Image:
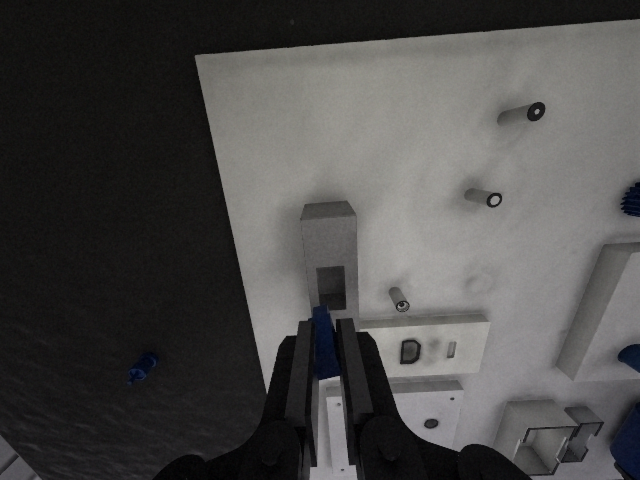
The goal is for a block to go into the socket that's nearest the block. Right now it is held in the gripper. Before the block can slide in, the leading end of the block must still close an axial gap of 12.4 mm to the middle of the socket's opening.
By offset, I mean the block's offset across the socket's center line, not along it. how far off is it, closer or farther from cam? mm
farther, 9.5 mm

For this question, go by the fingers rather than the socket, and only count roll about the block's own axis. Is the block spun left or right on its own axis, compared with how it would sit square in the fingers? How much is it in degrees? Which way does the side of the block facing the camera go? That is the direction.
left, 12 deg

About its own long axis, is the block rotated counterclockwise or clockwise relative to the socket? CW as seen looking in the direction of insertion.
counterclockwise

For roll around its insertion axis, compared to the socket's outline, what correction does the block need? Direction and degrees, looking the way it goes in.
Clockwise 11°

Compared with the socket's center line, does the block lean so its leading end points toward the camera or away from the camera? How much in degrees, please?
away, 6 deg

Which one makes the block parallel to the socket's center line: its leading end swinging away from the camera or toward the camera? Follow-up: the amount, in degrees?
toward, 6 deg

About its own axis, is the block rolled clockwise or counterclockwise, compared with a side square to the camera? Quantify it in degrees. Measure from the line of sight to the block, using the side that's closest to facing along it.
counterclockwise, 15 deg

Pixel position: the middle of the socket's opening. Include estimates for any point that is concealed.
[331, 289]

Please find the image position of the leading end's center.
[325, 322]

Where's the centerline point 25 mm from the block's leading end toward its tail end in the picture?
[326, 366]

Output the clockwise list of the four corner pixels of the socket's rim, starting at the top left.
[315, 267], [344, 265], [346, 309], [320, 311]

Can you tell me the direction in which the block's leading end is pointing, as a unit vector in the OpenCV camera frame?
[0.01, -0.24, 0.97]

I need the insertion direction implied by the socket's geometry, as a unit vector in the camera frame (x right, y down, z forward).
[0.00, -0.34, 0.94]

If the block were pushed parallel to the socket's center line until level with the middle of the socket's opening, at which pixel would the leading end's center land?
[324, 305]

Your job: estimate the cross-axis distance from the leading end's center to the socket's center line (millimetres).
10.3 mm
